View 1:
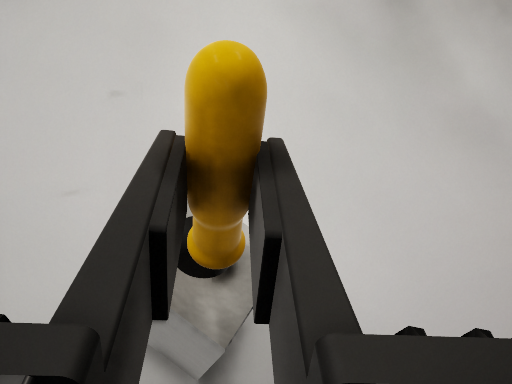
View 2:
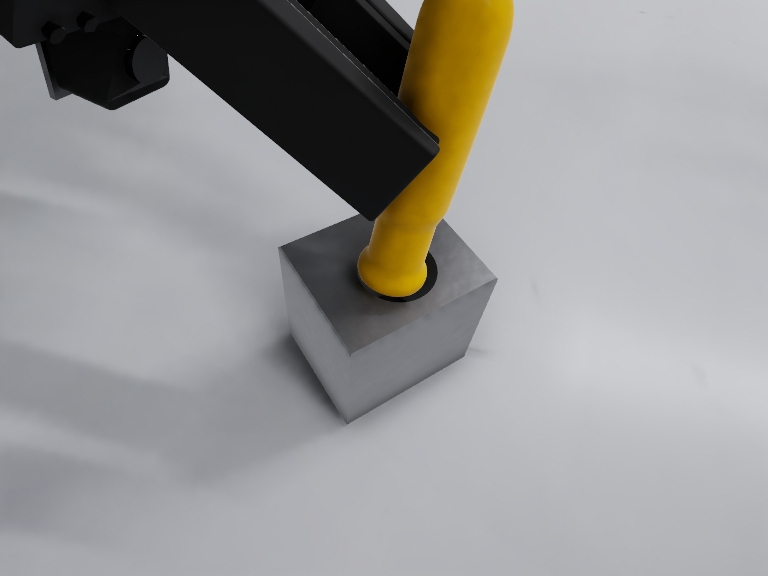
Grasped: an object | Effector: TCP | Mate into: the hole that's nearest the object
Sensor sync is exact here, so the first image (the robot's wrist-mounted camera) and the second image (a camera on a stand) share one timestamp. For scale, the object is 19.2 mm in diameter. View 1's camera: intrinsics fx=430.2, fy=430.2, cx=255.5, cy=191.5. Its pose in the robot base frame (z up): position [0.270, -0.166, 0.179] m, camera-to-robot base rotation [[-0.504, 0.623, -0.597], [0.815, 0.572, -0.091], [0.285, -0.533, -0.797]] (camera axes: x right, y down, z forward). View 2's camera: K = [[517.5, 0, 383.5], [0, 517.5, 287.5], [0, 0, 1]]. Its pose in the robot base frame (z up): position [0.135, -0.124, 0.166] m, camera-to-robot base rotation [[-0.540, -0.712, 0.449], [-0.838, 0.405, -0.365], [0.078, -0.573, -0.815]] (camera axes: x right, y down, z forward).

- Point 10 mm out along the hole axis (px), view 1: (208, 231)
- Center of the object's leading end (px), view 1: (216, 244)
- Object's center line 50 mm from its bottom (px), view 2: (440, 106)
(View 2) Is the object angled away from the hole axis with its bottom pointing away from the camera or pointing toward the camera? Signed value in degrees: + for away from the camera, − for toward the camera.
-9
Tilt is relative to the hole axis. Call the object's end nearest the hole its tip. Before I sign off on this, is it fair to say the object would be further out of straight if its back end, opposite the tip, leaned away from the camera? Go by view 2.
Yes
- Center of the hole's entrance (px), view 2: (397, 268)
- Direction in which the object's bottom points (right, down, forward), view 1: [-0.11, 0.59, 0.80]
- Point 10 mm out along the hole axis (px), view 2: (400, 245)
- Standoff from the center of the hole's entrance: 2.4 mm
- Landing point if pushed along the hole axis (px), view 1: (214, 247)
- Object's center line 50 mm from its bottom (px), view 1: (222, 142)
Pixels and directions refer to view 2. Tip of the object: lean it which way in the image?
Right
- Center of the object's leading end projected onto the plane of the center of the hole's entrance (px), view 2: (390, 278)
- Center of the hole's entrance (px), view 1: (202, 245)
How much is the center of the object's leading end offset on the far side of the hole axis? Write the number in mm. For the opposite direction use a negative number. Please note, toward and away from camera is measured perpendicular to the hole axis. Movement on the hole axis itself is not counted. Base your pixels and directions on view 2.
-4.0
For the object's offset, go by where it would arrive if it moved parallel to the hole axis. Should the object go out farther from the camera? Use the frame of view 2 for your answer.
Yes
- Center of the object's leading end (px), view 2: (390, 273)
